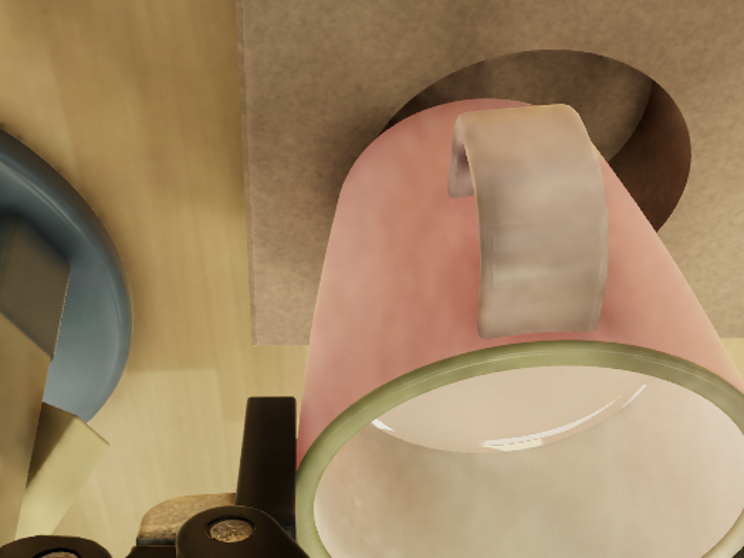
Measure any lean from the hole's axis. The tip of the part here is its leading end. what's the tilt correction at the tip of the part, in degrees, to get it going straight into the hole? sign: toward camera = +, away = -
+3°

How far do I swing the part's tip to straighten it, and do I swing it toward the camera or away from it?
3°, toward the camera

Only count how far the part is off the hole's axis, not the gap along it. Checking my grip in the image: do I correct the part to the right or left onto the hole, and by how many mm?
Right, 10 mm

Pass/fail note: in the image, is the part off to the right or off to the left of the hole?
Off to the left

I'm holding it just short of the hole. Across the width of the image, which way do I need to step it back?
To the right.
